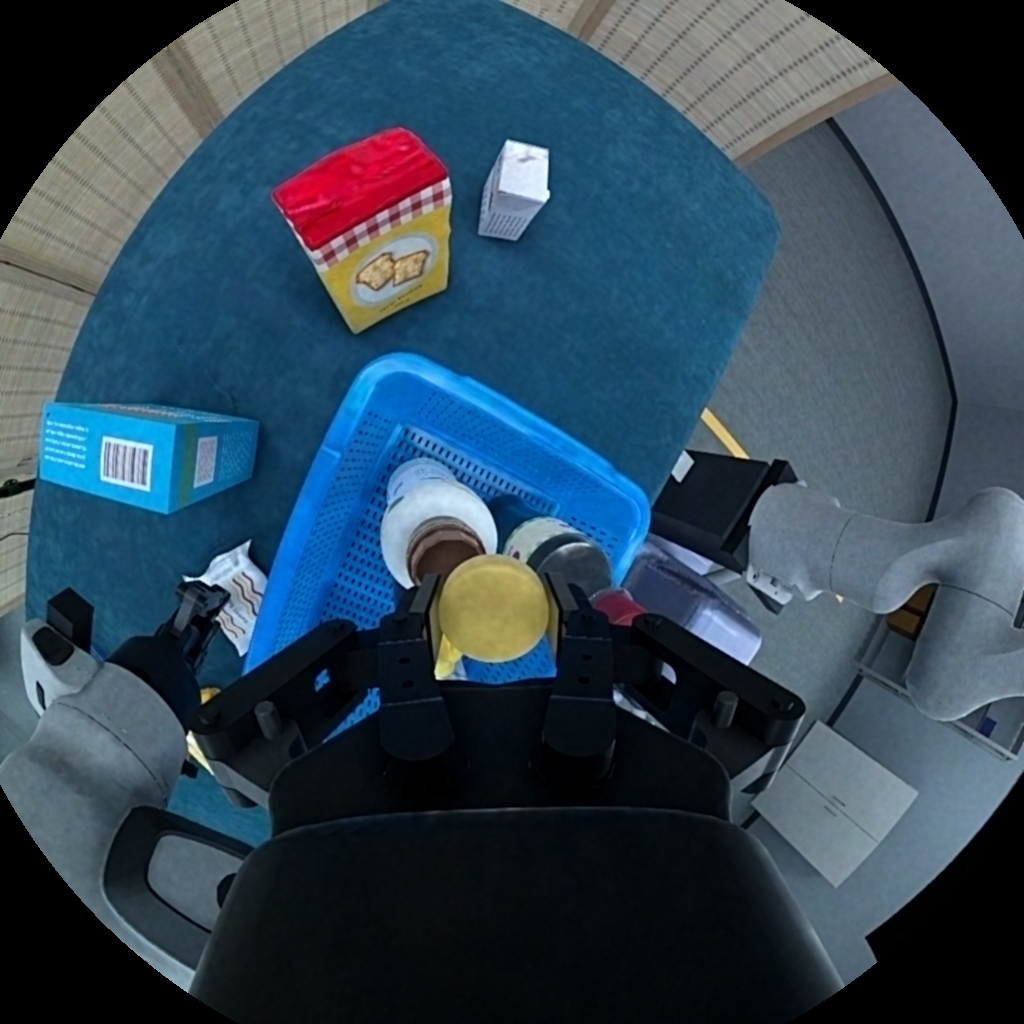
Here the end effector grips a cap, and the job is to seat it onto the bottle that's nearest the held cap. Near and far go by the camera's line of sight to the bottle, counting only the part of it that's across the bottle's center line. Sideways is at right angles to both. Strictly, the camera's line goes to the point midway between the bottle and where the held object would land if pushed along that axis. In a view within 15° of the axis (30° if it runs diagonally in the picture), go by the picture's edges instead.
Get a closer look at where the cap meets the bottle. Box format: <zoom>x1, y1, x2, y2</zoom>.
<zoom>380, 500, 590, 710</zoom>
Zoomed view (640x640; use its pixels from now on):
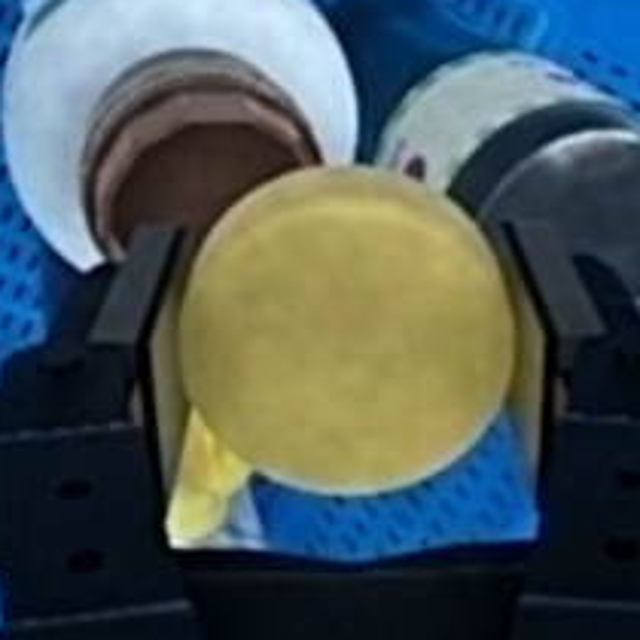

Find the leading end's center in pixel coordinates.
[346, 310]

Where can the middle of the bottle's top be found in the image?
[216, 223]

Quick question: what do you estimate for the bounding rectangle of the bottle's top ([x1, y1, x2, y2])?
[100, 111, 331, 328]

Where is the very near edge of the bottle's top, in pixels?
[168, 120]

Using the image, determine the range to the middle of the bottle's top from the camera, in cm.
17.8 cm

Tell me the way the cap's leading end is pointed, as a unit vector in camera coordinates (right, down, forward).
[-0.04, -0.21, 0.98]

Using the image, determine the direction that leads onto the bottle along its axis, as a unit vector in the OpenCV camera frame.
[-0.28, -0.22, 0.94]

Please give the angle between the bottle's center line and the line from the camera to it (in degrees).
22.5 degrees

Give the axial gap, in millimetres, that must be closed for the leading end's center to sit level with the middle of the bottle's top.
27 mm

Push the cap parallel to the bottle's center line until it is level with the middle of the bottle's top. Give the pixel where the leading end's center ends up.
[303, 234]

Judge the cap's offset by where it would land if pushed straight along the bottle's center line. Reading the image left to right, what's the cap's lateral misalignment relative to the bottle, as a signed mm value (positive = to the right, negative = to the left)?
+11 mm

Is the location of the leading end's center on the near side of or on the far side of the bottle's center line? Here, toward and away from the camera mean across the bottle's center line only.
far side

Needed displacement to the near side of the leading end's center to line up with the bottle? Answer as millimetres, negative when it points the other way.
7

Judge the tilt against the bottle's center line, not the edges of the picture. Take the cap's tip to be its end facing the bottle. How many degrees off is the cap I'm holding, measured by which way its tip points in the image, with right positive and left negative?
12.4°

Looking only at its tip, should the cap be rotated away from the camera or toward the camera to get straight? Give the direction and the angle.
Toward the camera, 5.5°
